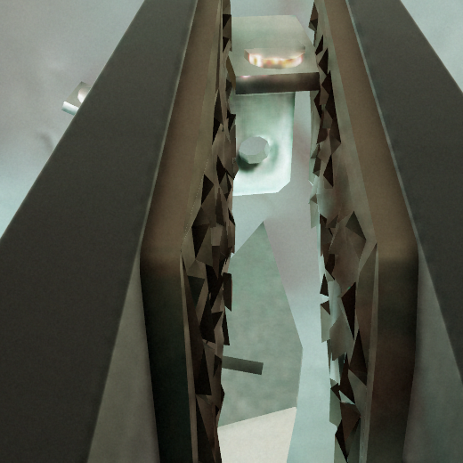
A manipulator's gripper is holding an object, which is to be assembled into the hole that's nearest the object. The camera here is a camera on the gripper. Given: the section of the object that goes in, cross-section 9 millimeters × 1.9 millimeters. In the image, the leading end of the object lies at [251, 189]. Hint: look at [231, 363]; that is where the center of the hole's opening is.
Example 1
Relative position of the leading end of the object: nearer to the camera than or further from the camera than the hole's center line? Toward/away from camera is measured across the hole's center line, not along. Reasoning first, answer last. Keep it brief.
Leading end at [251, 189], hole at [231, 363]
Gap along the axis ≈ 37.4 mm
Pushed straight in, it lands at [223, 406]
Its miss has a component of 43.4 px nearer to the camera
Scale that way ≈ 5.18 px/mm
Offset = 43.4 / 5.18 = 8.4 mm
Answer: Nearer

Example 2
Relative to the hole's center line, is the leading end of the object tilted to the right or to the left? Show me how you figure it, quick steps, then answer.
Leading end at [251, 189]
20 mm back along its center line: [256, 37]
If it were straight, that would be at [272, 37]
The difference has a component of 15.6 px to the left
At about 9.16 px/mm, that's 15.6 / 9.16 = 1.7 mm
Its tail end leans asin(1.7 / 20) = 5° that way, so its leading end points to the right
Answer: Right

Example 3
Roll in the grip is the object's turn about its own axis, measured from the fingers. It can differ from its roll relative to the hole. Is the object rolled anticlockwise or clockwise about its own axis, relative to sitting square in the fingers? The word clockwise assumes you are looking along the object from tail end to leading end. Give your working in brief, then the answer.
Across its leading end, its midline runs from [215, 192] to [287, 187]
Square in the fingers, that would run from [214, 188] to [288, 190]
So it's rolled about 10° anticlockwise
Answer: Anticlockwise

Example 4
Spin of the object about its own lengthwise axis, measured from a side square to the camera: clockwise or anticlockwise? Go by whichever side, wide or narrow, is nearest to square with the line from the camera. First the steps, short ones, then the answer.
Across its leading end, its midline runs from [215, 192] to [287, 187]
Square to the camera, that would run from [214, 188] to [288, 190]
So it's rolled about 11° anticlockwise
Answer: Anticlockwise

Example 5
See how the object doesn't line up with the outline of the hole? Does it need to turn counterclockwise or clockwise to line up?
clockwise

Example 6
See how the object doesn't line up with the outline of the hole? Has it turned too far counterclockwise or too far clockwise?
counterclockwise

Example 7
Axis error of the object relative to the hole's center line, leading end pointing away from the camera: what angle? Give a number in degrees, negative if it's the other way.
1

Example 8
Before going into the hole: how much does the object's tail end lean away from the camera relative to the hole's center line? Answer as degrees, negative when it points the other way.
-1
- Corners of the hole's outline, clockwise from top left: [202, 351], [263, 362], [261, 375], [199, 363]
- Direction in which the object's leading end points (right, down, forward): [-0.04, 0.88, 0.48]
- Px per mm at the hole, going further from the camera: 4.9
